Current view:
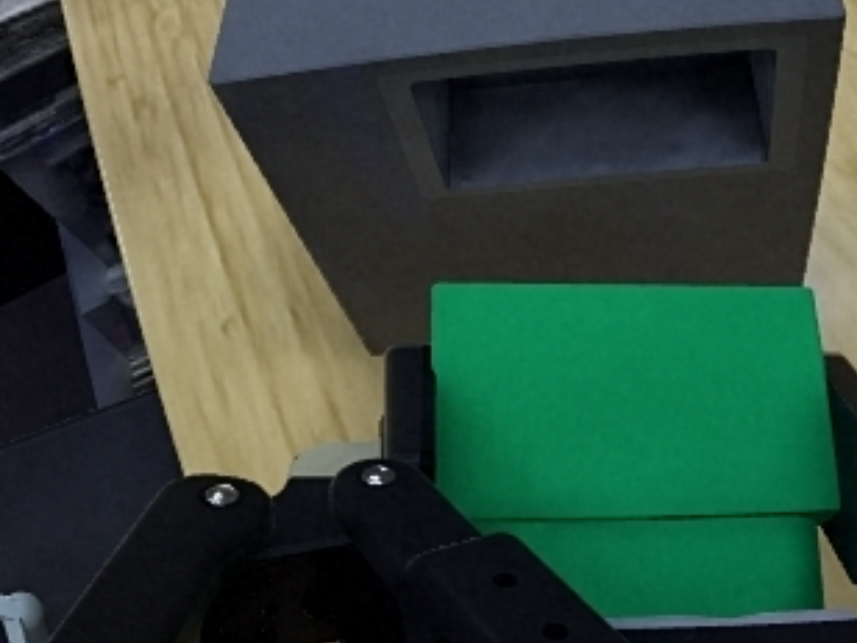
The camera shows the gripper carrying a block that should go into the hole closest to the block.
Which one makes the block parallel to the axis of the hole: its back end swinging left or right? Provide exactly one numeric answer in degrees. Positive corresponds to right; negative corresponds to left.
-1

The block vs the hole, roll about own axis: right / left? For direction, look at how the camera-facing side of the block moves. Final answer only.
right

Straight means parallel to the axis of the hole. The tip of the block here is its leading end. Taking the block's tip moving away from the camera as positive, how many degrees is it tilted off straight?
-4°

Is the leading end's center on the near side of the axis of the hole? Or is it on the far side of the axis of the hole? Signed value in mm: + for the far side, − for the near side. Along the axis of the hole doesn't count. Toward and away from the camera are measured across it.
9.3

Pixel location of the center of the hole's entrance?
(599, 123)

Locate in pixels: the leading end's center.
(614, 324)

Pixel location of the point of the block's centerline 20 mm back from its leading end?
(621, 435)

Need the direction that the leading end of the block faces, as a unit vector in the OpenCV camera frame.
[0.01, -0.90, 0.43]

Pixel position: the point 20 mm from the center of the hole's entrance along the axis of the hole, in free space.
(606, 212)

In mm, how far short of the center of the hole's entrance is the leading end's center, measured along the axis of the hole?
37.0 mm

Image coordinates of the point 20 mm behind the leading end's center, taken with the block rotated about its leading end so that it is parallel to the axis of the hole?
(619, 432)

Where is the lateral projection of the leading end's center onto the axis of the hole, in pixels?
(611, 298)

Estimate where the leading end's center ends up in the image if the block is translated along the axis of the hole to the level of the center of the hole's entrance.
(603, 153)
